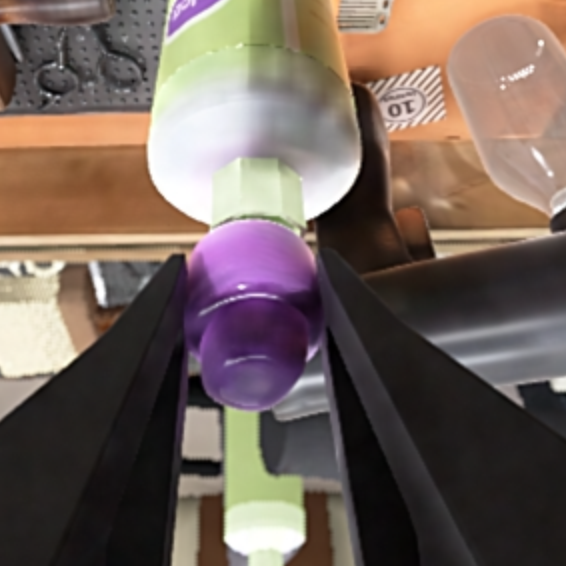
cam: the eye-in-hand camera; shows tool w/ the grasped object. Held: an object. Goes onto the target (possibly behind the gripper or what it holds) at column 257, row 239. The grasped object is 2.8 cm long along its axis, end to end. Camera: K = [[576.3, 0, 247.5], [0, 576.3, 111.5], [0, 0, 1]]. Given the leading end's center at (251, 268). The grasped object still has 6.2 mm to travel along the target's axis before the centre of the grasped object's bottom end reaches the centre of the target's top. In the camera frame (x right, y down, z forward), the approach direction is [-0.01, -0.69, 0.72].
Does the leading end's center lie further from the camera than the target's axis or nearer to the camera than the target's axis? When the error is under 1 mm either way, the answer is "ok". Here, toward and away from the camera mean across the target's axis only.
Further

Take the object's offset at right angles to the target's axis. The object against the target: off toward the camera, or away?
away

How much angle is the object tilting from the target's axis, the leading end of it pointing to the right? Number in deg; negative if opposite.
-1

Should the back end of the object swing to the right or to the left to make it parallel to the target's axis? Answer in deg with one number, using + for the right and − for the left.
-1

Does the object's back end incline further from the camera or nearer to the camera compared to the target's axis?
Nearer

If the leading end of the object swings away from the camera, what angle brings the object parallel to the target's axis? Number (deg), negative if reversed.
-17

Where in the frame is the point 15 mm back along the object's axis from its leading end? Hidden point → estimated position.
(254, 322)

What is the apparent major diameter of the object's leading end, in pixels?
128

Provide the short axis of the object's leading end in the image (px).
98

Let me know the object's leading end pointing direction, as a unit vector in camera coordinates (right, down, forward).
[-0.03, -0.45, 0.89]

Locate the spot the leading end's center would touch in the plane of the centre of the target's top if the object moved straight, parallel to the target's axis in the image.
(250, 244)

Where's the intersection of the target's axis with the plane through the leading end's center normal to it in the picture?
(258, 264)

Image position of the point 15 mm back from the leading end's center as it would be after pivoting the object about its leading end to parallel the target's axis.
(252, 336)
